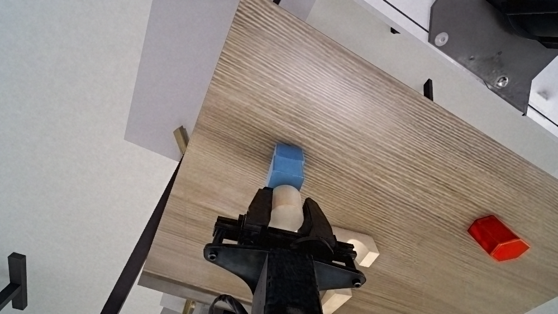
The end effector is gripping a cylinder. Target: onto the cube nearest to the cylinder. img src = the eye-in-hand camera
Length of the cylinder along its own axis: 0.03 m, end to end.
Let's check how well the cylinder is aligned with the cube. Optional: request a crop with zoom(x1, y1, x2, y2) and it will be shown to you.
zoom(230, 130, 330, 230)
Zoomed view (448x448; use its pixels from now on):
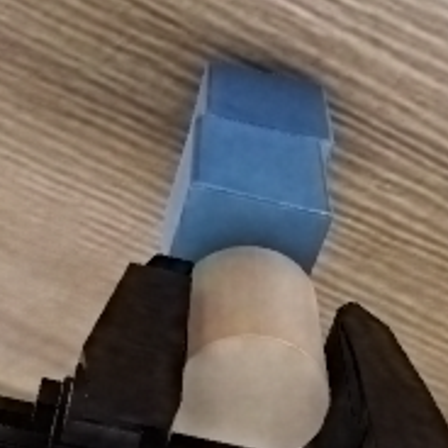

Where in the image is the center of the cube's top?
[243, 256]

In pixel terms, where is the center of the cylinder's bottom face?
[245, 305]

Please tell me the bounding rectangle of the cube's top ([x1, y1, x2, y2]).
[154, 181, 336, 326]

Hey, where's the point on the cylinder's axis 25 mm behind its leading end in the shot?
[248, 385]

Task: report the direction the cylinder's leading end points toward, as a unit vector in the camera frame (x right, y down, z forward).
[0.00, -0.42, 0.91]

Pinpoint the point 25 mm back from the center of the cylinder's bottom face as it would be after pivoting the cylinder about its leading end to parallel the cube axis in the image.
[248, 393]

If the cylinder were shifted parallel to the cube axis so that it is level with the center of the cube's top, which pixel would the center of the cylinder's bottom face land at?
[245, 299]

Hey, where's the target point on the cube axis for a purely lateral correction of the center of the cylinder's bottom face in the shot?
[243, 262]

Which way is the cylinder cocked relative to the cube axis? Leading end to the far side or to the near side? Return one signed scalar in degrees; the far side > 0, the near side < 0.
4

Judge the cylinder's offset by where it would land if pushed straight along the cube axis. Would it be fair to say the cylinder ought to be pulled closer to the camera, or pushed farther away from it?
pulled

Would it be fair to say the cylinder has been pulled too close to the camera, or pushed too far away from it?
pushed
